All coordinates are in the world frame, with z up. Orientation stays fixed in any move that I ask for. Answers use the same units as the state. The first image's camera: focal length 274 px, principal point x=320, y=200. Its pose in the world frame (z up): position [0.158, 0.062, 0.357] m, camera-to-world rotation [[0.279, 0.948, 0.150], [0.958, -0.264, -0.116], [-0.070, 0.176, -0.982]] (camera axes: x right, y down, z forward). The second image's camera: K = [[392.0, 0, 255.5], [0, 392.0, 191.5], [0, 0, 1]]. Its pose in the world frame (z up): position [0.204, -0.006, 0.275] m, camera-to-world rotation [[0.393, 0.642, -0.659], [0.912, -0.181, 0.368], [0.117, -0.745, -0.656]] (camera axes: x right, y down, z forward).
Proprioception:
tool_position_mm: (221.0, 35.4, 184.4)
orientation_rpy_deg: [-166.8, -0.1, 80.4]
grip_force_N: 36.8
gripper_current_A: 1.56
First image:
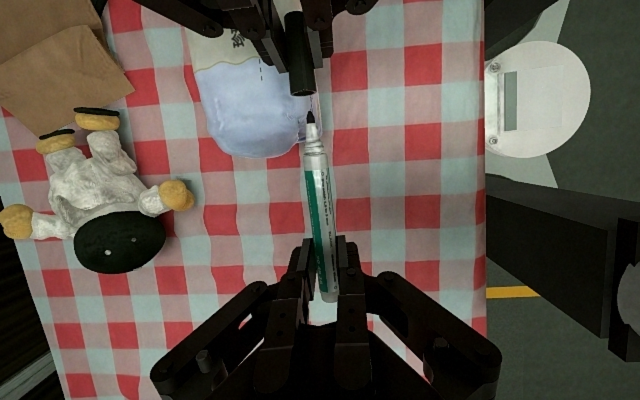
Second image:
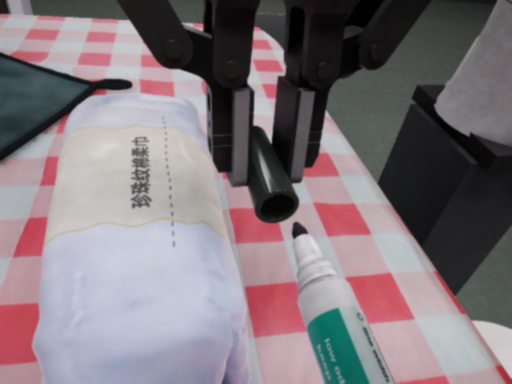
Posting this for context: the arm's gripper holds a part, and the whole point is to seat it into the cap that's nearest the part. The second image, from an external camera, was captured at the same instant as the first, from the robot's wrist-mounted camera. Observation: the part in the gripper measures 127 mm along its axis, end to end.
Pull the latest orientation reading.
[-166.8, -0.1, 80.4]
